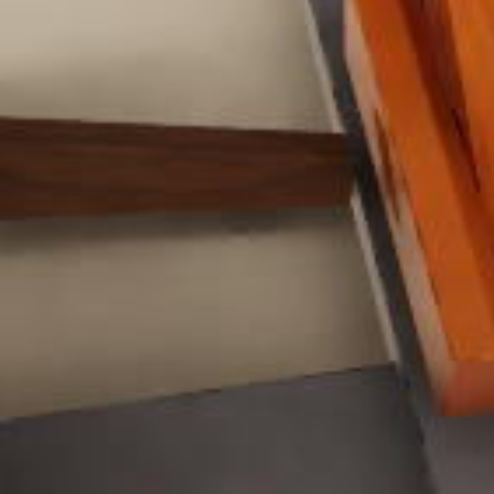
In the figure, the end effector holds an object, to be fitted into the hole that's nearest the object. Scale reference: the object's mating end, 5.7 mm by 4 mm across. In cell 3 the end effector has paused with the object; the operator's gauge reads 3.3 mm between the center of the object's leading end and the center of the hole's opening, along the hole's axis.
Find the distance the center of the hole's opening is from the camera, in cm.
14.0 cm
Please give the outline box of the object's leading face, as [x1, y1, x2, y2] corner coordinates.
[341, 130, 357, 208]
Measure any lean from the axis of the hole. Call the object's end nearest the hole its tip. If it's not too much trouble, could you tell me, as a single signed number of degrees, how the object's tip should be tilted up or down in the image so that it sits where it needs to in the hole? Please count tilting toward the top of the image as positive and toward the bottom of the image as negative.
+10°
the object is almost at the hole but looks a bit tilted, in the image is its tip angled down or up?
its tip is angled down.
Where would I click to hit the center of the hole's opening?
(388, 165)
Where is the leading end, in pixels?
(348, 168)
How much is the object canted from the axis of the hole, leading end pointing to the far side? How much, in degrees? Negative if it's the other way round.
10
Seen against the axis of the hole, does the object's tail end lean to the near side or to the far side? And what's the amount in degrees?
near side, 10°
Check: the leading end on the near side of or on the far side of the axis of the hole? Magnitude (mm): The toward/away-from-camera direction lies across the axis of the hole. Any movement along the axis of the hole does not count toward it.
Unclear from this view: somewhere between 10.0 mm to the near side and 5.0 mm to the far side. I'd look again from closer, or from another side.
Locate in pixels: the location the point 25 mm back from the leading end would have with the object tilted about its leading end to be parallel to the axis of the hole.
(60, 221)
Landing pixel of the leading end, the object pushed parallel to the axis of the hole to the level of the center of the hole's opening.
(387, 161)
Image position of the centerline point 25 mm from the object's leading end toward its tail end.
(53, 168)
